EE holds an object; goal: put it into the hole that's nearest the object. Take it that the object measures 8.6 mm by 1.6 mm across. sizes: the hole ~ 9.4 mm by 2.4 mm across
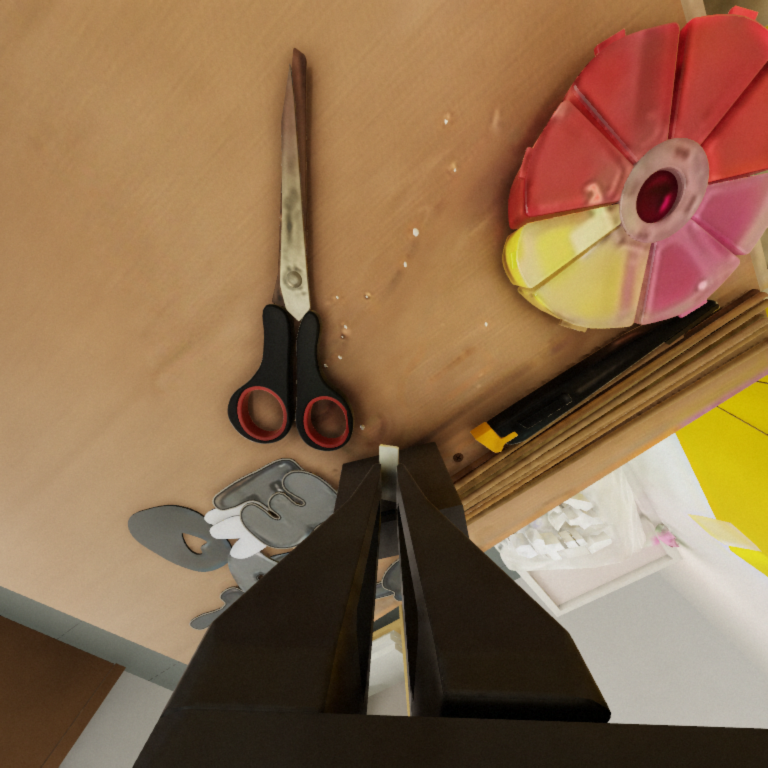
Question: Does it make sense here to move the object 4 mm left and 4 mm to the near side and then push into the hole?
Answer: No. Tilt the object's back end 12.7° left and 4.2° to the far side, pivoting on its leading end. Roll it 20.3° counterclockwise, as seen from its back end. Then make that move, and slide it straight in.

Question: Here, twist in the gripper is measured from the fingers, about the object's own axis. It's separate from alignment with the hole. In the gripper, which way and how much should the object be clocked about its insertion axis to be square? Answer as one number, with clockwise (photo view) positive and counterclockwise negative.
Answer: -16.5°

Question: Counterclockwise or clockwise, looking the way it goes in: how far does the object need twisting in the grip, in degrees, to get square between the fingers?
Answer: counterclockwise, 16.5 degrees

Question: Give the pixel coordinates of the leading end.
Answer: (389, 499)

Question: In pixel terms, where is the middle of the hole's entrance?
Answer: (385, 513)

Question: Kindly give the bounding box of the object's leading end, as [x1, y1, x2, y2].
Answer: [380, 496, 398, 503]

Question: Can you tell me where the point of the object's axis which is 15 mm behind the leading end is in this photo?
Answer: (388, 474)

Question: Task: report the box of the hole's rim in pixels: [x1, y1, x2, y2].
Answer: [375, 508, 395, 517]

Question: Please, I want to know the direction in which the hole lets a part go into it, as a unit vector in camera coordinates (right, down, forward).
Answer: [0.25, 0.91, 0.33]

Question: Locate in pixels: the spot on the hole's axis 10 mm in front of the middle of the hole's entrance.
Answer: (379, 496)

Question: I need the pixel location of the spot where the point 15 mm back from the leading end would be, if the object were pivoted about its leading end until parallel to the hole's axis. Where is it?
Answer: (381, 474)

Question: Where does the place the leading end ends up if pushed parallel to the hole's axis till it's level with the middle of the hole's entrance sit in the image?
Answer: (390, 503)

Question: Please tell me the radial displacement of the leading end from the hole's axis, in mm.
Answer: 5
